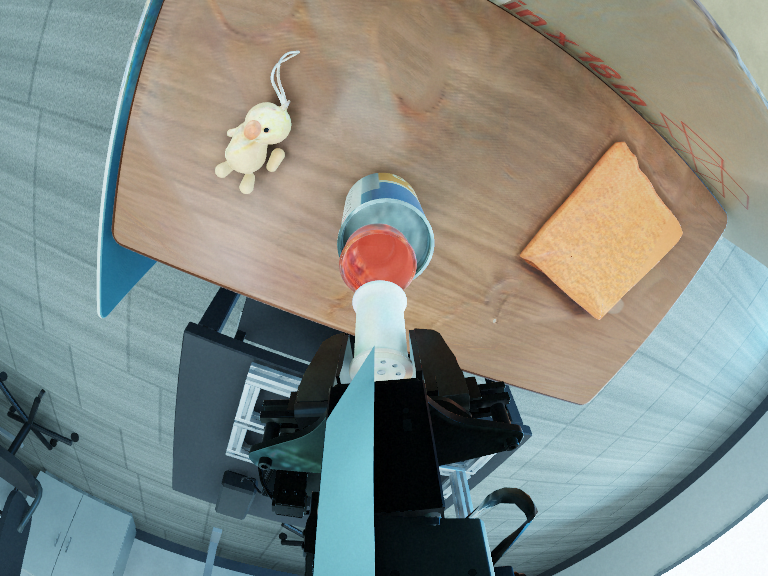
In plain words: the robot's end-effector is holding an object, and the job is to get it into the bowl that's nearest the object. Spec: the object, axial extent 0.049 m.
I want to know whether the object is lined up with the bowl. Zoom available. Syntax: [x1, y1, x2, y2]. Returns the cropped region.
[260, 190, 470, 400]
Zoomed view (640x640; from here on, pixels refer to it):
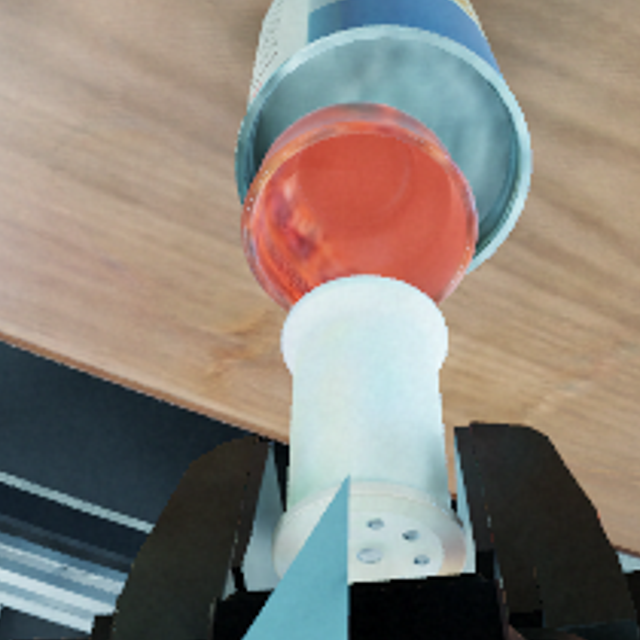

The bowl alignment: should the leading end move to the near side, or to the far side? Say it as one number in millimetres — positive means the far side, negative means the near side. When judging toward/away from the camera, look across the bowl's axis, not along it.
-6

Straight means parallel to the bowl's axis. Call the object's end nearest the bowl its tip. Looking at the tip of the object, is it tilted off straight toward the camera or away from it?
Toward

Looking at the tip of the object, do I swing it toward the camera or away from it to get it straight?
Away
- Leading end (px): (364, 339)
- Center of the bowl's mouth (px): (359, 234)
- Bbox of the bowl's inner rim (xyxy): [252, 135, 466, 325]
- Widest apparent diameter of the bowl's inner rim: 215 px
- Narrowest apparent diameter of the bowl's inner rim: 189 px
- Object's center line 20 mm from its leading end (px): (366, 419)
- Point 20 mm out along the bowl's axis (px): (362, 284)
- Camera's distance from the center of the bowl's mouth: 22.5 cm
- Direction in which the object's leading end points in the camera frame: [-0.02, -0.63, 0.78]
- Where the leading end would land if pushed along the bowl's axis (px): (359, 259)
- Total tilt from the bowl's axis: 8°
